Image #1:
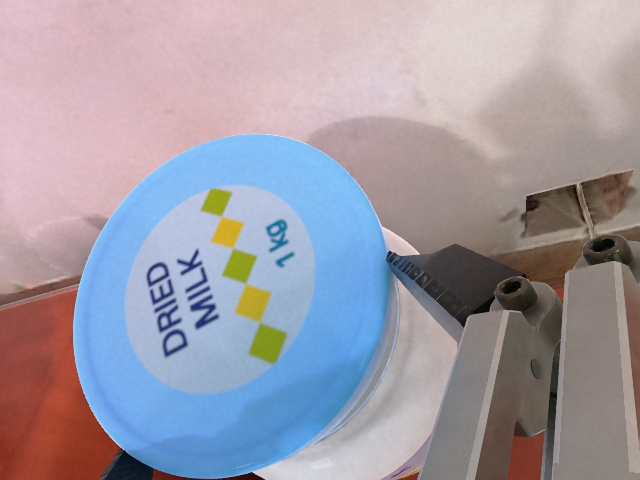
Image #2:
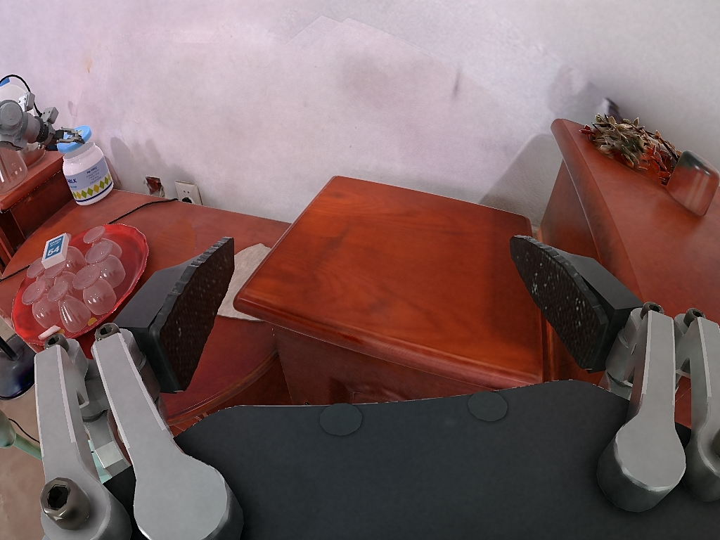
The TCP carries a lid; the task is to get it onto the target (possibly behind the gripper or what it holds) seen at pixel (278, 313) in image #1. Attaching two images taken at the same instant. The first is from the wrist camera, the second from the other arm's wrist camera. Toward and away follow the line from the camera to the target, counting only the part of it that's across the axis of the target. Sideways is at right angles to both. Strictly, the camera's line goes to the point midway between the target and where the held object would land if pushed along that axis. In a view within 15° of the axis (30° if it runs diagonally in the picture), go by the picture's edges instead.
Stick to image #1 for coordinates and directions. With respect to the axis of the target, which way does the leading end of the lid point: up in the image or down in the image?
Up

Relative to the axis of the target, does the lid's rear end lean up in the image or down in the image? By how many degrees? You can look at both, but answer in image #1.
3 deg down

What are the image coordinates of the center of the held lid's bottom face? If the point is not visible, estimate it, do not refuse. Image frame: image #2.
(75, 141)

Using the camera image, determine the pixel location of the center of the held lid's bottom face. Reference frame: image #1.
(236, 289)

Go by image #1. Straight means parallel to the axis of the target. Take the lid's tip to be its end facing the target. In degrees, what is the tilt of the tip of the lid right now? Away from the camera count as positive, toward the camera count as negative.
+11°

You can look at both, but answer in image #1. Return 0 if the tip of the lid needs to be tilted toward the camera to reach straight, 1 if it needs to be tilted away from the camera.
0

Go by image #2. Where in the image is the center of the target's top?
(78, 150)

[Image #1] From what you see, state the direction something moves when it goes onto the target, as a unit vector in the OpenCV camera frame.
[0.40, 0.45, 0.80]

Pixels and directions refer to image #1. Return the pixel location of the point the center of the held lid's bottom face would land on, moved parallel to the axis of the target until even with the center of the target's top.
(277, 314)

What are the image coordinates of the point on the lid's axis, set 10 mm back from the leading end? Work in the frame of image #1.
(222, 283)

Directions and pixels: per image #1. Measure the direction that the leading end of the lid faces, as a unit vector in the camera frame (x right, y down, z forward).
[0.28, 0.34, 0.90]

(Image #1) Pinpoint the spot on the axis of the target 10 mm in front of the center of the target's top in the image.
(267, 306)

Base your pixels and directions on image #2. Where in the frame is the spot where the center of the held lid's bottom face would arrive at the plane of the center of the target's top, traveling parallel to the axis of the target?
(78, 150)

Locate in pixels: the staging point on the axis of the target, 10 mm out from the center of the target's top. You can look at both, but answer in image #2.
(77, 147)
